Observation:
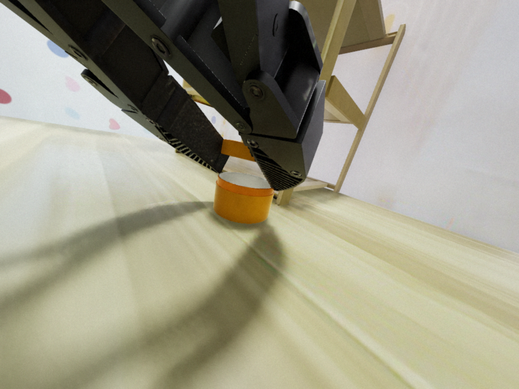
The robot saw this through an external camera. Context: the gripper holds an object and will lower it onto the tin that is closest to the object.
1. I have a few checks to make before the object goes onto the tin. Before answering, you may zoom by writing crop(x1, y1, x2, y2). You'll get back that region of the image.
crop(190, 90, 320, 220)
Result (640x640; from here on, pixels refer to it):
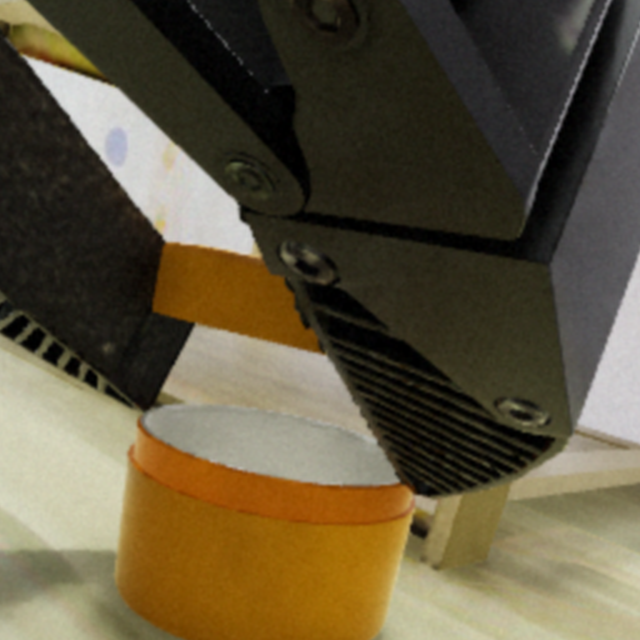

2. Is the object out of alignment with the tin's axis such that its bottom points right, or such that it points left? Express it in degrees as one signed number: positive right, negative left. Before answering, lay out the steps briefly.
Bottom at (303, 347)
10 mm back along its center line: (315, 289)
If it were straight, that would be at (313, 288)
The difference has a component of 2.1 px right
At about 5.88 px/mm, that's 2.1 / 5.88 = 0.4 mm
Its top leans asin(0.4 / 10) = 2° that way, so its bottom points left
So: -2

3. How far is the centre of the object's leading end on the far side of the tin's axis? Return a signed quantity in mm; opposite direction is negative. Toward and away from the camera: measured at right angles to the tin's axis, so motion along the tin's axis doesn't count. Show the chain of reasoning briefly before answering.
Bottom at (303, 347), tin at (281, 439)
Gap along the axis ≈ 16.5 mm
Pushed straight on, it lands at (286, 438)
Its miss has a component of 2.5 px away from the camera
Scale that way ≈ 1.26 px/mm
Offset = 2.5 / 1.26 = 2.0 mm
So: 2.0

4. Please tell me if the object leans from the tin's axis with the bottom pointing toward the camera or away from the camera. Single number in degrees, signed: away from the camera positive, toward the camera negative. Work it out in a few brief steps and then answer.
If it were straight, the object would be seen about 84° from end-on
It's seen about 89° from end-on
Its top leans 89 - 84 = 5° away from the camera, so its bottom points toward the camera
So: -5

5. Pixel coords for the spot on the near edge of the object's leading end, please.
(303, 350)

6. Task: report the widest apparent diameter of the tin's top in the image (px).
284

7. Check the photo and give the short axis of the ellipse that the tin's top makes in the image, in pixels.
66

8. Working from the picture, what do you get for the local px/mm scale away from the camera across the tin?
1.3

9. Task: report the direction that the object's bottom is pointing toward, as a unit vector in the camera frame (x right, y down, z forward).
[-0.23, 0.95, 0.21]

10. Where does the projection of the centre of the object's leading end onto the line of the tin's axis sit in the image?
(298, 347)
